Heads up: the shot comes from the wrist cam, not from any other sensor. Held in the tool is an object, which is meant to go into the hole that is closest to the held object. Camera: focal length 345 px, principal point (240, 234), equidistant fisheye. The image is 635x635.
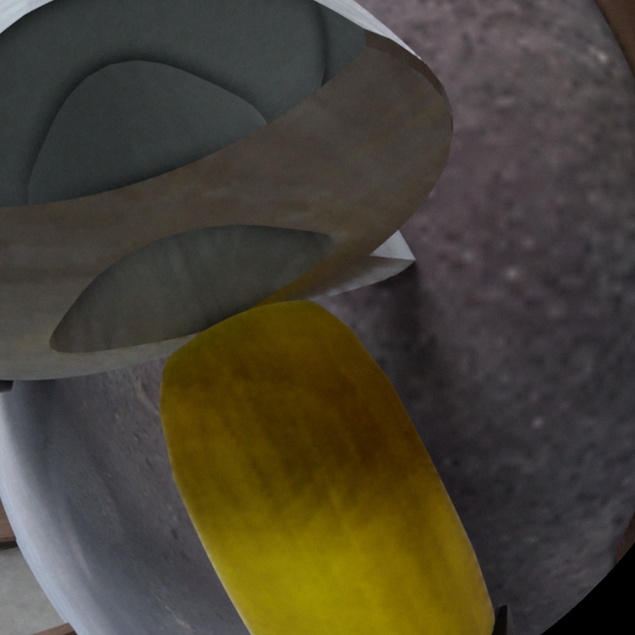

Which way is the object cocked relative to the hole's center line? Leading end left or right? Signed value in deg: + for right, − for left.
-1
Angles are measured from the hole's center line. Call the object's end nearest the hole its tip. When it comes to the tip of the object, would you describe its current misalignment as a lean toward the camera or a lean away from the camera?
Away
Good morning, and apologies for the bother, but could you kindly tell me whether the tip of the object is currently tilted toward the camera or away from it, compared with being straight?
Away
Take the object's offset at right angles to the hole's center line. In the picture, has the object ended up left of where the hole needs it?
No
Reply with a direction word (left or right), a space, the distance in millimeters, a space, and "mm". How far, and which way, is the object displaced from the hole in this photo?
right 4.1 mm
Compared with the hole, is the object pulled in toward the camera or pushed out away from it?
Pushed out
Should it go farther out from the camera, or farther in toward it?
Farther in toward the camera, 15.3 mm.
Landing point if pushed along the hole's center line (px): (232, 315)
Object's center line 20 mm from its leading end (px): (290, 443)
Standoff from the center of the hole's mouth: 2.5 mm
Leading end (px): (238, 329)
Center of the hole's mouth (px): (195, 303)
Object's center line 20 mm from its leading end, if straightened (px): (287, 443)
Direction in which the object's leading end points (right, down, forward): [-0.39, -0.80, 0.45]
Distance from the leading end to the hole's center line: 15.9 mm
